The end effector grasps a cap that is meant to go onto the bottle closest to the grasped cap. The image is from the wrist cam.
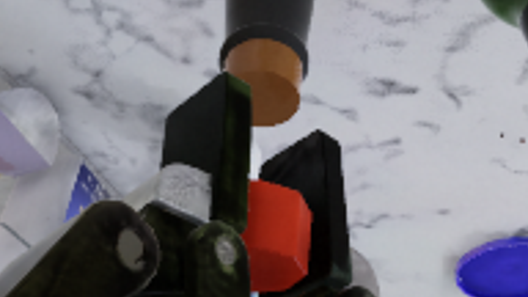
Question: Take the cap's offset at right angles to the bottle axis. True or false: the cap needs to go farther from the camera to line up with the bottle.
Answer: True
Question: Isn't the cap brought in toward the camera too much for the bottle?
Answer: Yes
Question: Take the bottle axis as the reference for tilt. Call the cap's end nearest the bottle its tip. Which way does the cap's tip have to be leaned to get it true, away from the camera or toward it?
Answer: Away
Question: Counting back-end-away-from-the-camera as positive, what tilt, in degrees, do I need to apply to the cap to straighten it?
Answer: -8 degrees
